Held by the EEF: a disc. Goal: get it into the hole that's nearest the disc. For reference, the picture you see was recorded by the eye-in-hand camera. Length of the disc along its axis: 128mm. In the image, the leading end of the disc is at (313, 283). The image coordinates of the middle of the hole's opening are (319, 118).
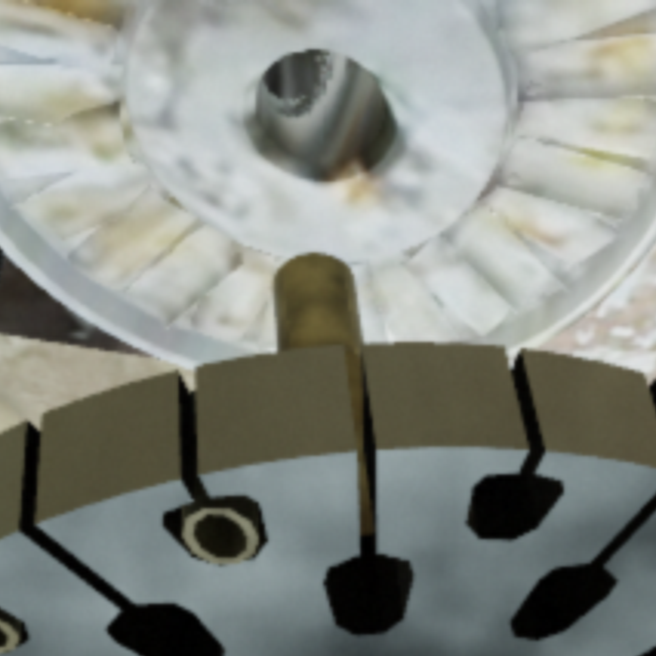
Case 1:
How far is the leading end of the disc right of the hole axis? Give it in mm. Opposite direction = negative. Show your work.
Leading end at (313, 283), hole at (319, 118)
Gap along the axis ≈ 33.4 mm
Pushed straight in, it lands at (322, 153)
Its miss has a component of 5.0 px right
Scale that way ≈ 5.88 px/mm
Offset = 5.0 / 5.88 = 0.9 mm
=> 0.9
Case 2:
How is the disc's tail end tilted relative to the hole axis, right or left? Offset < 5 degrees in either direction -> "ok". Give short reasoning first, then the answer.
Leading end at (313, 283)
50 mm back along its center line: (342, 532)
If it were straight, that would be at (297, 534)
The difference has a component of 44.2 px right
At about 7.41 px/mm, that's 44.2 / 7.41 = 6.0 mm
Its tail end leans asin(6.0 / 50) = 7° that way, so its leading end points left
=> Right
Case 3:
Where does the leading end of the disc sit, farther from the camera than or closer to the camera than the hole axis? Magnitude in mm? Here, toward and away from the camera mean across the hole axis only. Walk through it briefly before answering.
Leading end at (313, 283), hole at (319, 118)
Gap along the axis ≈ 33.4 mm
Pushed straight in, it lands at (322, 153)
Its miss has a component of 34.7 px farther from the camera
Scale that way ≈ 4.93 px/mm
Offset = 34.7 / 4.93 = 7.0 mm
=> Farther, 7.0 mm
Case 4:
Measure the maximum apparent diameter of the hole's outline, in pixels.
151 px
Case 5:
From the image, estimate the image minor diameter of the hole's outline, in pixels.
127 px
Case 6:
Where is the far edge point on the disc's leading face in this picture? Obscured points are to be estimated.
(311, 314)
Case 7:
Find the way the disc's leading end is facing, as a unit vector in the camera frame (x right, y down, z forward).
[-0.16, -0.80, 0.58]
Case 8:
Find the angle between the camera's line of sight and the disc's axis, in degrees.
42 degrees
